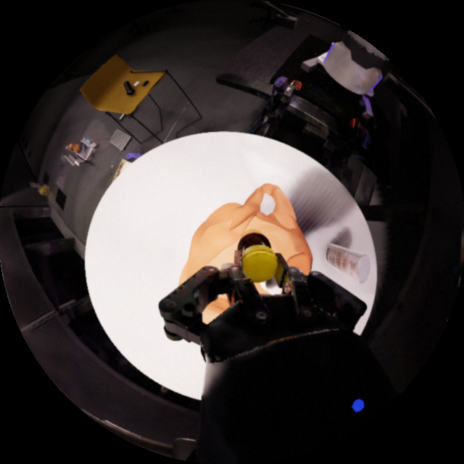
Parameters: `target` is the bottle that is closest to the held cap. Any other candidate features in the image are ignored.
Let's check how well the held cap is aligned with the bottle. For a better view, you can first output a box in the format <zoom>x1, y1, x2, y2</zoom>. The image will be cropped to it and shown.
<zoom>210, 210, 310, 310</zoom>
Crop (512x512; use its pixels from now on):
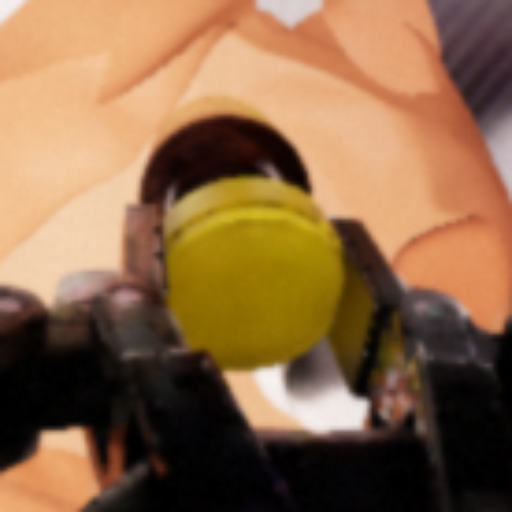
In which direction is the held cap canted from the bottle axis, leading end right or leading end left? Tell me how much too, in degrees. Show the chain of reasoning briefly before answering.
Leading end at (242, 260)
10 mm back along its center line: (247, 288)
If it were straight, that would be at (245, 273)
The difference has a component of 3.0 px right
At about 5.01 px/mm, that's 3.0 / 5.01 = 0.6 mm
Its back end leans asin(0.6 / 10) = 3° that way, so its leading end points left
So: Left, 3°
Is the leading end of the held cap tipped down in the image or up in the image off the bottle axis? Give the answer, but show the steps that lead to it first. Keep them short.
Leading end at (242, 260)
10 mm back along its center line: (247, 288)
If it were straight, that would be at (245, 273)
The difference has a component of 15.8 px down in the image
At about 4.8 px/mm, that's 15.8 / 4.8 = 3.3 mm
Its back end leans asin(3.3 / 10) = 19° that way, so its leading end points up in the image
So: Up
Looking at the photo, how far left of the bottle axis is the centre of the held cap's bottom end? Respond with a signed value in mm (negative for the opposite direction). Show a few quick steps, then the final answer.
Leading end at (242, 260), bottle at (230, 223)
Gap along the axis ≈ 35.2 mm
Pushed straight on, it lands at (233, 222)
Its miss has a component of 2.9 px right
Scale that way ≈ 3.97 px/mm
Offset = 2.9 / 3.97 = 0.7 mm
So: -0.7
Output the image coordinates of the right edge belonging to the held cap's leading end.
(335, 256)
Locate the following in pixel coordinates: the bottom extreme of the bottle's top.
(228, 283)
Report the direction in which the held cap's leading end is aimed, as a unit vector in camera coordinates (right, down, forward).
[0.03, -0.41, 0.91]
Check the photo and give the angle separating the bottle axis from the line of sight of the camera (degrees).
13°
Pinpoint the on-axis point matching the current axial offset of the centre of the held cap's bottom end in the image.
(239, 260)
